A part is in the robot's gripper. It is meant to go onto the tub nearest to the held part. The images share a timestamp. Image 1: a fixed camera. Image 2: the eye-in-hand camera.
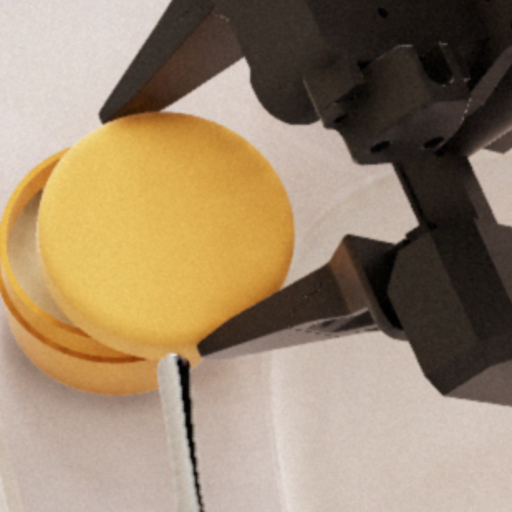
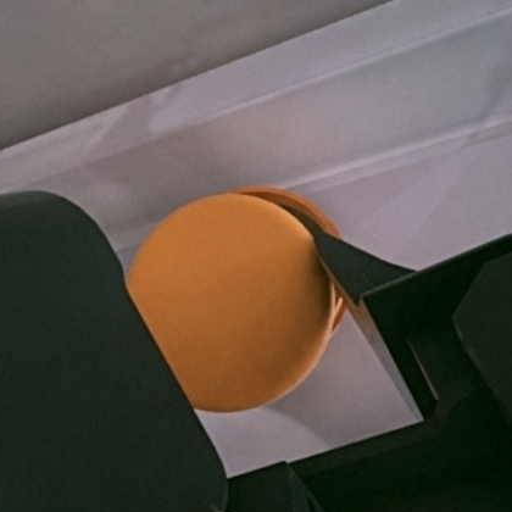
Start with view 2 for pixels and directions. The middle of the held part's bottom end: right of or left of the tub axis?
left
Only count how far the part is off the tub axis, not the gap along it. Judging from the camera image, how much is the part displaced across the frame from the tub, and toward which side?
7 mm toward the left
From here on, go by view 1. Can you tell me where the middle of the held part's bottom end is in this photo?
(163, 242)
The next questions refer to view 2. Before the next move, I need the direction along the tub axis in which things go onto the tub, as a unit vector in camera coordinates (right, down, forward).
[0.33, 0.27, 0.90]
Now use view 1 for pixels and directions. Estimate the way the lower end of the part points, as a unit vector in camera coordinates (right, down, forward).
[-0.07, 0.41, 0.91]
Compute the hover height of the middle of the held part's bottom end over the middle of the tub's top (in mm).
7 mm
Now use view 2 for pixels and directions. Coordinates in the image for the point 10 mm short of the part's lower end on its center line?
(216, 299)
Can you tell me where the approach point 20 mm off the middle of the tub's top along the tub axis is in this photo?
(236, 253)
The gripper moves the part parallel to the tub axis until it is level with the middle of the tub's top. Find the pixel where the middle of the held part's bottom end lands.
(232, 307)
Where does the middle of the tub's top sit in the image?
(249, 270)
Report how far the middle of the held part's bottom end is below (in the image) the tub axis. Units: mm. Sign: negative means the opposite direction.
13
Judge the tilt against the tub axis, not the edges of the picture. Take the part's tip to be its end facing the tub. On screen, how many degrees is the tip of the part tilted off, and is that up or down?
4°, up
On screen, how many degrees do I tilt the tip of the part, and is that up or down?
4°, down
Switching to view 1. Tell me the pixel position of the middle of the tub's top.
(115, 237)
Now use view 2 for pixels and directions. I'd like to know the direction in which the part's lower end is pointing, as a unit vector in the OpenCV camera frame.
[0.43, 0.19, 0.88]
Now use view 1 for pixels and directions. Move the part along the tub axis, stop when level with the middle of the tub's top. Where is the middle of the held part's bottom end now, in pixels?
(163, 255)
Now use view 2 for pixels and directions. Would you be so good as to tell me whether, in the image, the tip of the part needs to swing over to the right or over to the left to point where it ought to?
It needs to swing 6° over to the left.
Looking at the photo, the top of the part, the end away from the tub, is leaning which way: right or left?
left
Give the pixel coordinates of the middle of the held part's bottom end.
(227, 302)
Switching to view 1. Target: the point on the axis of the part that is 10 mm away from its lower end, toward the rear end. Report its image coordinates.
(166, 227)
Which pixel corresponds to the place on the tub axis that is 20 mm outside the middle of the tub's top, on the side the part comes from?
(115, 201)
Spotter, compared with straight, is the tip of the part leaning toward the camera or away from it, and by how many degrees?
Away from the camera, 6°
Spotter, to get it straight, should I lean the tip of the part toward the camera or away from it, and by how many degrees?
Toward the camera, 6°
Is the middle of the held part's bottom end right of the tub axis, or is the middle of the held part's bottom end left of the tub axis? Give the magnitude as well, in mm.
right, 14 mm
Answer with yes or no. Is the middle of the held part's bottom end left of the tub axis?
no
